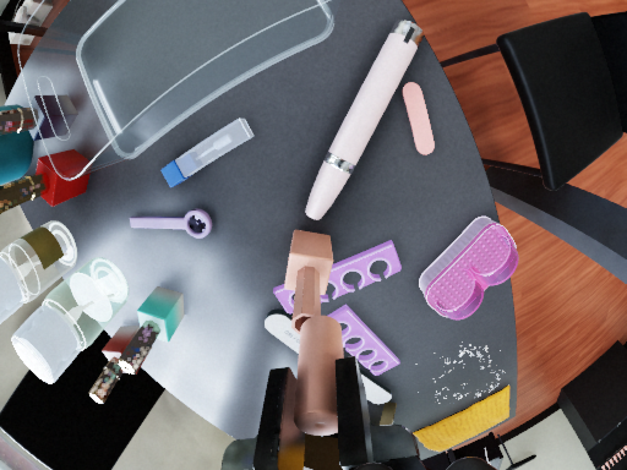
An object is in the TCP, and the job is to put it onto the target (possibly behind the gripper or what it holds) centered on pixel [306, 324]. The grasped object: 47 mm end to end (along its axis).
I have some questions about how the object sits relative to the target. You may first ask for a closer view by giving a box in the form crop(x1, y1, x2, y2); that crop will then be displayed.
crop(260, 310, 390, 440)
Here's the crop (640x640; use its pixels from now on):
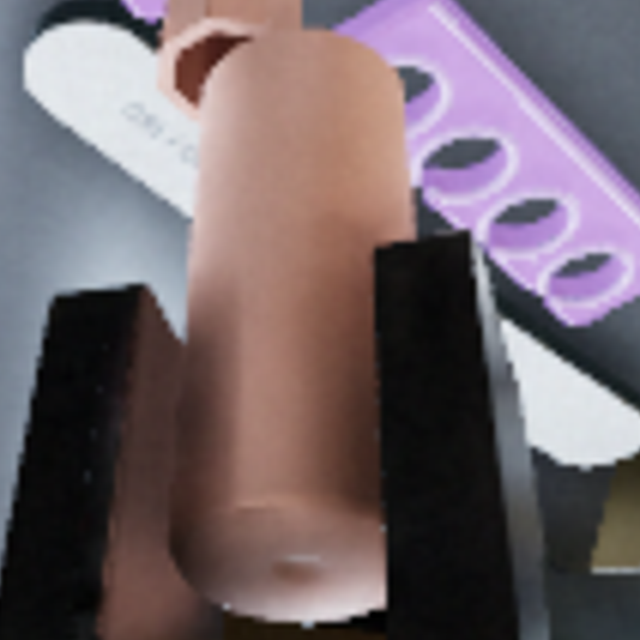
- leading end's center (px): [303, 106]
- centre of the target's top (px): [228, 75]
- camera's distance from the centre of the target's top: 12.5 cm
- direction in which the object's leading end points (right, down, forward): [0.02, -0.36, 0.93]
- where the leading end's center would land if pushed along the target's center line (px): [302, 76]

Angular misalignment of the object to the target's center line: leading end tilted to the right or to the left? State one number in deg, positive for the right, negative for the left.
1

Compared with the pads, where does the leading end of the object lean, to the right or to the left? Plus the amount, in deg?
0 degrees
